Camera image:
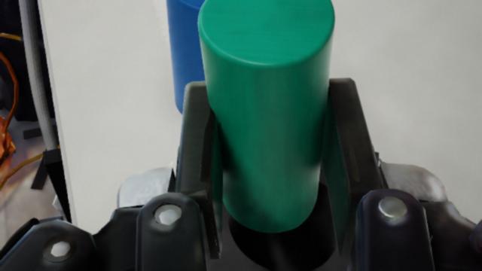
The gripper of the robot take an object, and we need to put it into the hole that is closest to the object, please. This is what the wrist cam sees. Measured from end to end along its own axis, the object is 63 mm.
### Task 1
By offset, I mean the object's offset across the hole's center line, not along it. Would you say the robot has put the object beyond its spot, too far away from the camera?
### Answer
Yes

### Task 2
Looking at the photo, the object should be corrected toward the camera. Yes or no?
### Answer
Yes

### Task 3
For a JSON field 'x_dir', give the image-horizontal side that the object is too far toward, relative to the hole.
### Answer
left

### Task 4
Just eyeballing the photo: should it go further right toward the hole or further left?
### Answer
It should go further right.

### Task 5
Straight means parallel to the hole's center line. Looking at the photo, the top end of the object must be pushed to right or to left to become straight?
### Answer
right

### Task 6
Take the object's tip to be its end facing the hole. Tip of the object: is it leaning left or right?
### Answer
Right.

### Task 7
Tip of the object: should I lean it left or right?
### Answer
Left.
